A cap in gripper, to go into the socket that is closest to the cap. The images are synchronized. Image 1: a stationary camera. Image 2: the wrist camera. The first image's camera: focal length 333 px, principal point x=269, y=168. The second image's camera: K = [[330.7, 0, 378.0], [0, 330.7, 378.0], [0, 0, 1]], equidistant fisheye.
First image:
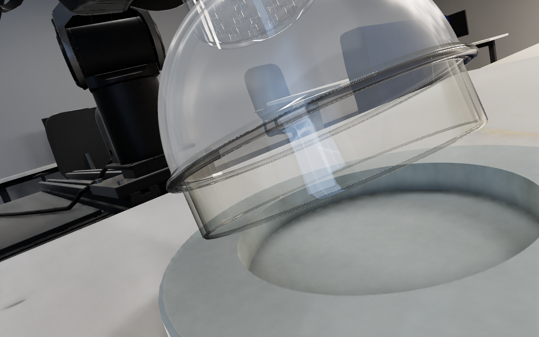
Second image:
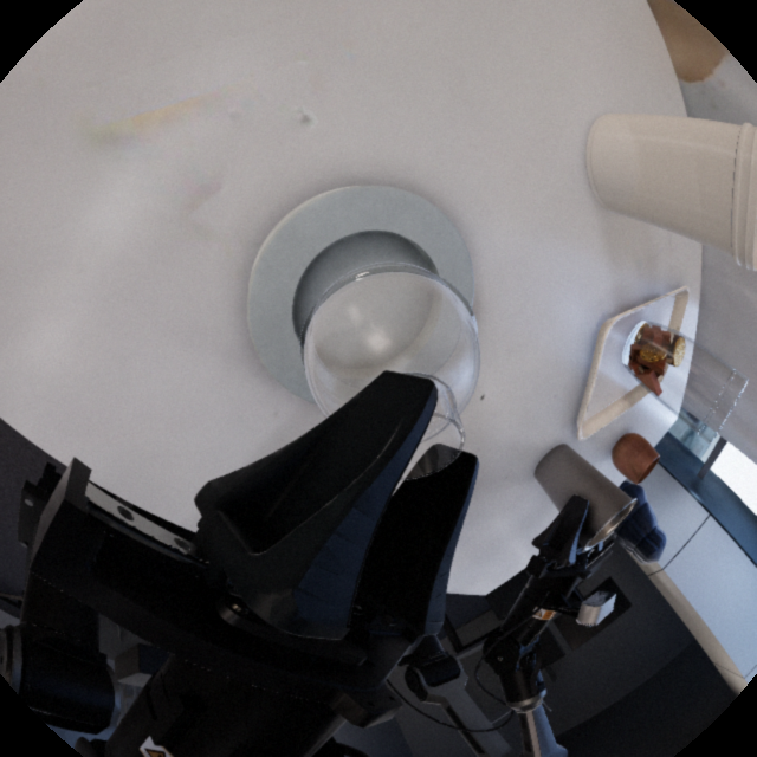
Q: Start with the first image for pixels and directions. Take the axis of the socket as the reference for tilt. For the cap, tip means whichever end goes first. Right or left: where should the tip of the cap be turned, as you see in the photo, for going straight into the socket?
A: left
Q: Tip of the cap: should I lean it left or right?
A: Left.
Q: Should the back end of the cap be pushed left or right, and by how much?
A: Right, 10.4°
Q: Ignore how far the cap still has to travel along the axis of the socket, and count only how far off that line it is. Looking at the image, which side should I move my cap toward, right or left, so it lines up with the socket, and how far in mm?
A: Right, 8.6 mm
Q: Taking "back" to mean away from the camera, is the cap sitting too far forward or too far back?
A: too far forward
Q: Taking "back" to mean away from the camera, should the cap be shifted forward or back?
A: back
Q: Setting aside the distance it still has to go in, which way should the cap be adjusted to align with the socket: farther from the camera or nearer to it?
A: Farther
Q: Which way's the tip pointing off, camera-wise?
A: Toward the camera.
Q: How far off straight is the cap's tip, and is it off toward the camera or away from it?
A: 12.3°, toward the camera
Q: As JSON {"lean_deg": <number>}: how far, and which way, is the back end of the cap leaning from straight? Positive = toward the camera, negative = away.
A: {"lean_deg": -12.3}
